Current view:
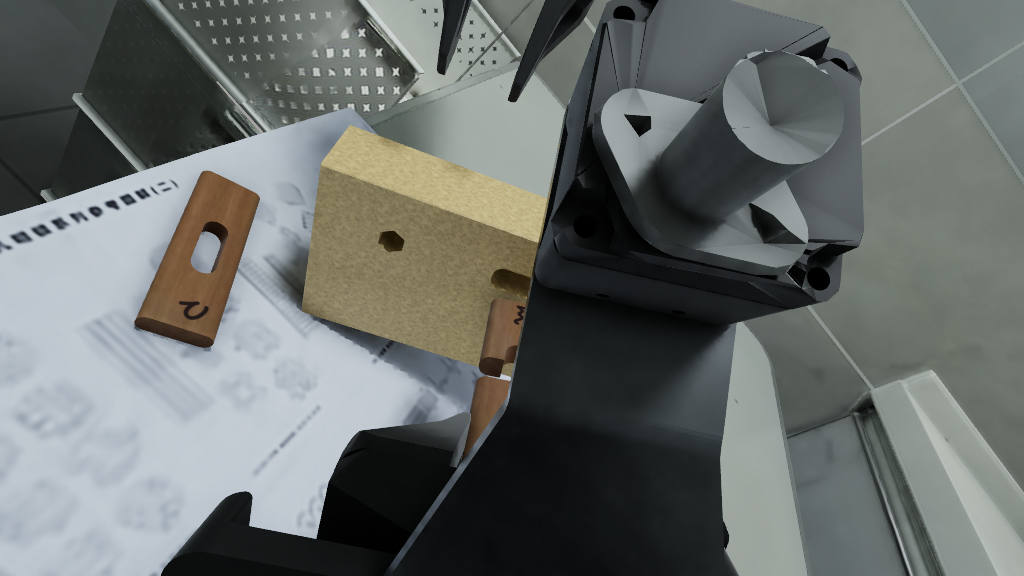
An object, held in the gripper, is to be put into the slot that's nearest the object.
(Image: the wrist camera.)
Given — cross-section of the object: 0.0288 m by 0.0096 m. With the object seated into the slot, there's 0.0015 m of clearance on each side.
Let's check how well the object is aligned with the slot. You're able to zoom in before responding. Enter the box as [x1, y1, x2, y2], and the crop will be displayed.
[450, 240, 590, 380]
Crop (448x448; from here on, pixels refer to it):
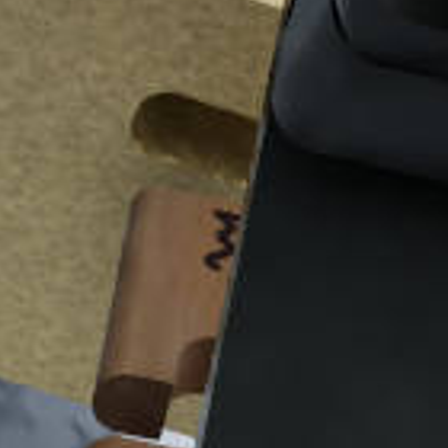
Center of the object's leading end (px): (230, 229)
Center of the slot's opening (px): (239, 150)
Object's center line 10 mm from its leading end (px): (226, 273)
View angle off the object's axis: 36°
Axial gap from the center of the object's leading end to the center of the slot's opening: 11.4 mm
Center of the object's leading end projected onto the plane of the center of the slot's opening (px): (237, 175)
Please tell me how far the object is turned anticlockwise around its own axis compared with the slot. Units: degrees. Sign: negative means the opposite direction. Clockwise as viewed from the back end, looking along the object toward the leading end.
9
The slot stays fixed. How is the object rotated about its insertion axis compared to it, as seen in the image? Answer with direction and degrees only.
counterclockwise 9 degrees
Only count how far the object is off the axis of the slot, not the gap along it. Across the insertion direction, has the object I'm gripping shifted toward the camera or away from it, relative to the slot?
It has shifted away from the camera.
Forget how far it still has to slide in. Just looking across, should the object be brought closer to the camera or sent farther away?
closer
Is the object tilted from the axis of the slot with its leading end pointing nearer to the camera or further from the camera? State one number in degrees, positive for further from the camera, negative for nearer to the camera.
8
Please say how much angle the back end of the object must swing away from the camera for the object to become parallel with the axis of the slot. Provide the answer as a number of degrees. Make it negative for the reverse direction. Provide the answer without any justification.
8
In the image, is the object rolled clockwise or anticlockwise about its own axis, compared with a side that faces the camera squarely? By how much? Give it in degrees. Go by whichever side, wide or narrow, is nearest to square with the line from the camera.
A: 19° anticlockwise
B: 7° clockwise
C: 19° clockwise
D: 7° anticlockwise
B
